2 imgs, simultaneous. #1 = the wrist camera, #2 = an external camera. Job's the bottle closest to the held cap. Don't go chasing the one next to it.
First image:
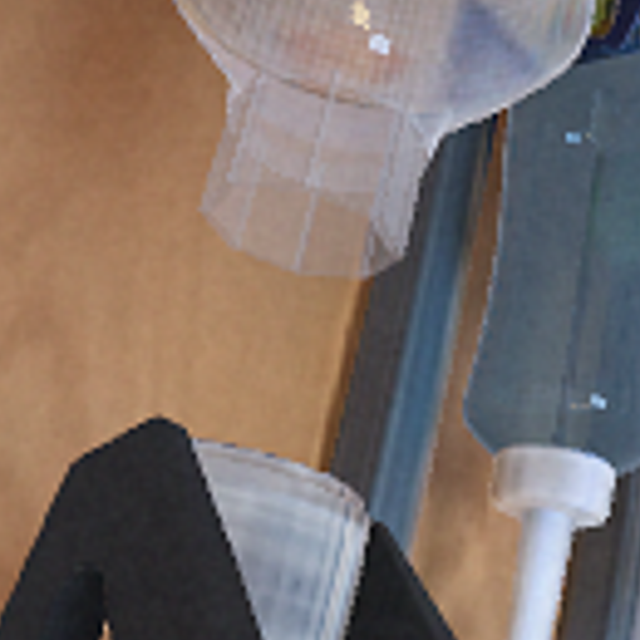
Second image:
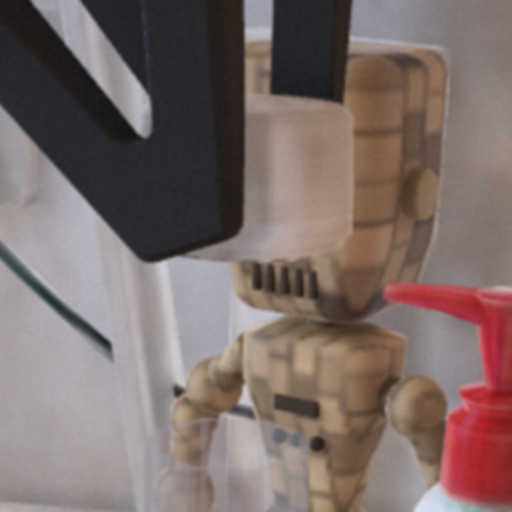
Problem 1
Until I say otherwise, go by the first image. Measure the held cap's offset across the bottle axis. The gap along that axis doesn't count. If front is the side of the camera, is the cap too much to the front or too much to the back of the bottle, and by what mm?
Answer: Too much to the back, 2 mm.
